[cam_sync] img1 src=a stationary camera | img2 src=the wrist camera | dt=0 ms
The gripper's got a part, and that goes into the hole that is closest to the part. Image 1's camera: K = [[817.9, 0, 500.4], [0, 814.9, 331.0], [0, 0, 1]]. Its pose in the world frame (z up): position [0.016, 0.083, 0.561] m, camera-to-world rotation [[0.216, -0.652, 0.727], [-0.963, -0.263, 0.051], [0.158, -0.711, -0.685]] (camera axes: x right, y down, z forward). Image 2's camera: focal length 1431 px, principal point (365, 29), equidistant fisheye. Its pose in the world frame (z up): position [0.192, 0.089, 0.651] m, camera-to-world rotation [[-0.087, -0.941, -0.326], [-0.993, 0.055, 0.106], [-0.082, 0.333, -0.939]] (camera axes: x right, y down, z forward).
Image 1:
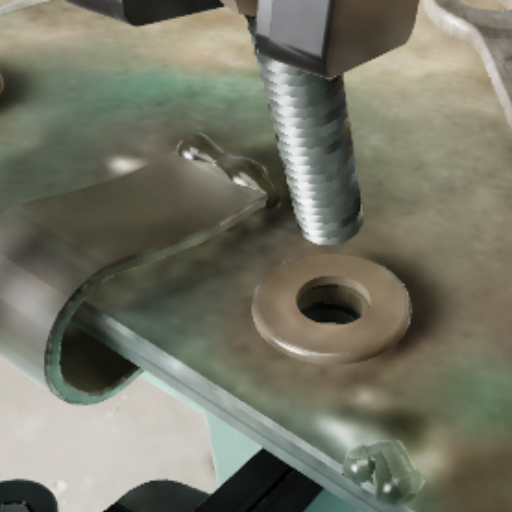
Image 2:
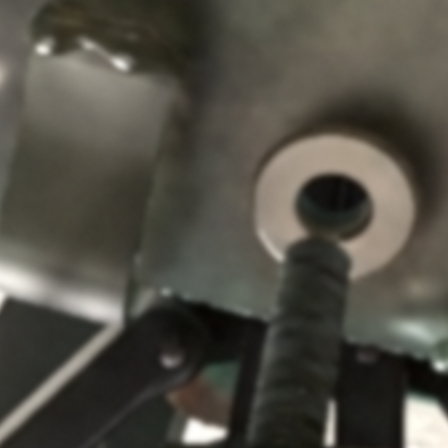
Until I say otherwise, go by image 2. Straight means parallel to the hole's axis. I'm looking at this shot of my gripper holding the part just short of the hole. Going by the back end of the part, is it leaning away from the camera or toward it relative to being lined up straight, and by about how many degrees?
Away from the camera, 16.1°

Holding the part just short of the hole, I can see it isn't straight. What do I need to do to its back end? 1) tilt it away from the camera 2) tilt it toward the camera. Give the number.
2
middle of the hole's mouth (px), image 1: (333, 300)
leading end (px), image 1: (331, 222)
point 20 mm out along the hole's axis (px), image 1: (336, 192)
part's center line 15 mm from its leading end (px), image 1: (316, 148)
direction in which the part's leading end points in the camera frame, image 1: [-0.05, 0.51, 0.86]
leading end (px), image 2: (317, 257)
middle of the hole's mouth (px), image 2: (333, 208)
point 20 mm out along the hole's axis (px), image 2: (317, 278)
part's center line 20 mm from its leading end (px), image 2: (298, 374)
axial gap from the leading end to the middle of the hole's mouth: 14.5 mm
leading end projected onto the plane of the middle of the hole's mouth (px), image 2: (329, 208)
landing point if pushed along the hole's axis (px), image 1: (330, 298)
